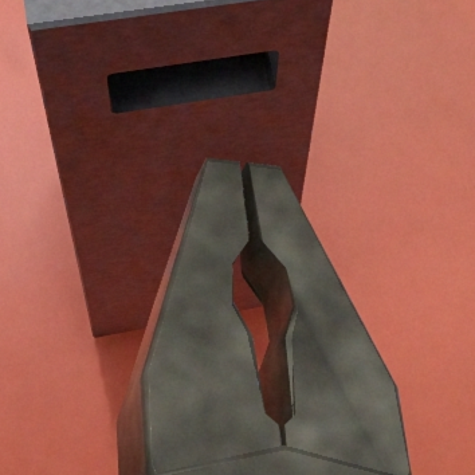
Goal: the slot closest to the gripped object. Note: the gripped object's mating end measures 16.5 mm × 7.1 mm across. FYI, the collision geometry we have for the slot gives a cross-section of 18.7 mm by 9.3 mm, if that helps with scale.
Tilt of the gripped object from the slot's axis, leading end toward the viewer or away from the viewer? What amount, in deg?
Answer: away, 11.4°

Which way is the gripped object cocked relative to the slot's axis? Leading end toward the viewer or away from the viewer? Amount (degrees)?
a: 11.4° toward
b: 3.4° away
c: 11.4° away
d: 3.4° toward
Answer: c

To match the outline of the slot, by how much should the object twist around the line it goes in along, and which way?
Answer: Anticlockwise, 17.8°.

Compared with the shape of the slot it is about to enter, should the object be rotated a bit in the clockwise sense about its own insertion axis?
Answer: No

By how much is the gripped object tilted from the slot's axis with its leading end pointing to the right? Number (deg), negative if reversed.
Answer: 5.0

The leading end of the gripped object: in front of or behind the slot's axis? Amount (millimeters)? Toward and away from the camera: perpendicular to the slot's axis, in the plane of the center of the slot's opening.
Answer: in front, 1.6 mm

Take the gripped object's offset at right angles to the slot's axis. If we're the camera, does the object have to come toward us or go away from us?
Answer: away from us

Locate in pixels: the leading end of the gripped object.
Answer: (237, 172)

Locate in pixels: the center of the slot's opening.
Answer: (194, 82)

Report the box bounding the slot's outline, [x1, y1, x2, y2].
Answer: [106, 49, 279, 114]

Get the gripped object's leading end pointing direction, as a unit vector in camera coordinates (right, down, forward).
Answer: [-0.16, -0.76, 0.63]

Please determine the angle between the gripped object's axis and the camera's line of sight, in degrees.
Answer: 54.5°

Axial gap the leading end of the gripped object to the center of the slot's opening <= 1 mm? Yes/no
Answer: no

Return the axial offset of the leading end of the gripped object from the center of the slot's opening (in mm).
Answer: 12.5 mm

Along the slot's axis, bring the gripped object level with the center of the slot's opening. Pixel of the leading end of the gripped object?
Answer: (217, 70)

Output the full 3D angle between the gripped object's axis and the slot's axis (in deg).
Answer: 12.4°

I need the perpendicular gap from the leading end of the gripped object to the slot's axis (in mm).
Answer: 3.1 mm
